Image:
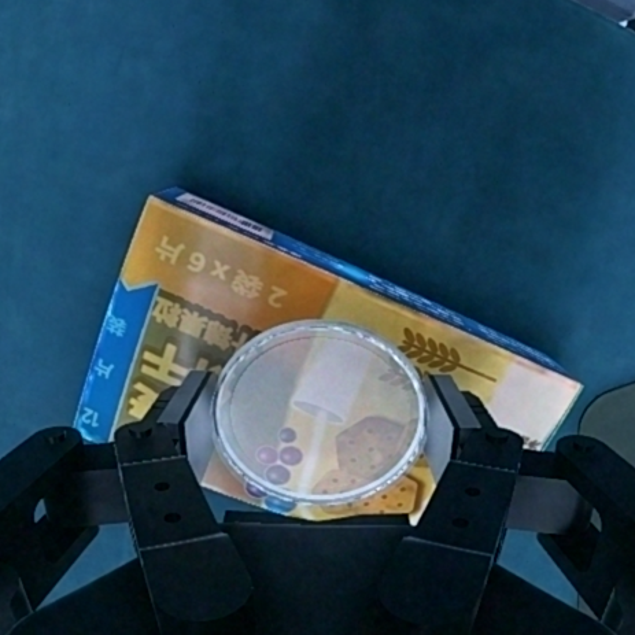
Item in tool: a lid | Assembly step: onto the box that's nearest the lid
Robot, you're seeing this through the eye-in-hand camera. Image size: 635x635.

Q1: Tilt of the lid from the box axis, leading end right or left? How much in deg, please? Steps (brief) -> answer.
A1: Leading end at (319, 418)
10 mm back along its center line: (319, 438)
If it were straight, that would be at (319, 437)
The difference has a component of 0.7 px left
At about 3.79 px/mm, that's 0.7 / 3.79 = 0.2 mm
Its tail end leans asin(0.2 / 10) = 1° that way, so its leading end points right
Final answer: right, 1 deg

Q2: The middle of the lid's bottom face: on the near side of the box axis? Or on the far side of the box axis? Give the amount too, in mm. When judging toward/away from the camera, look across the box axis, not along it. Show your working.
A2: Leading end at (319, 418), box at (324, 417)
Gap along the axis ≈ 15.4 mm
Pushed straight on, it lands at (319, 392)
Its miss has a component of 24.8 px to the near side
Scale that way ≈ 2.81 px/mm
Offset = 24.8 / 2.81 = 8.8 mm
Final answer: near side, 8.8 mm

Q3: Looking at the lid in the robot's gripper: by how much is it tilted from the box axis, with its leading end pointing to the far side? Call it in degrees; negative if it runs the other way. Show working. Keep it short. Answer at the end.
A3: Leading end at (319, 418)
10 mm back along its center line: (319, 438)
If it were straight, that would be at (319, 437)
The difference has a component of 1.0 px to the far side
At about 3.16 px/mm, that's 1.0 / 3.16 = 0.3 mm
Its tail end leans asin(0.3 / 10) = 2° that way, so its leading end points to the near side
Final answer: -2
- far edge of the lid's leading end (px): (321, 499)
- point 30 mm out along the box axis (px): (325, 473)
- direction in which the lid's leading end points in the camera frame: [-0.01, -0.32, 0.95]
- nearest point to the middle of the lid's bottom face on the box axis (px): (324, 444)
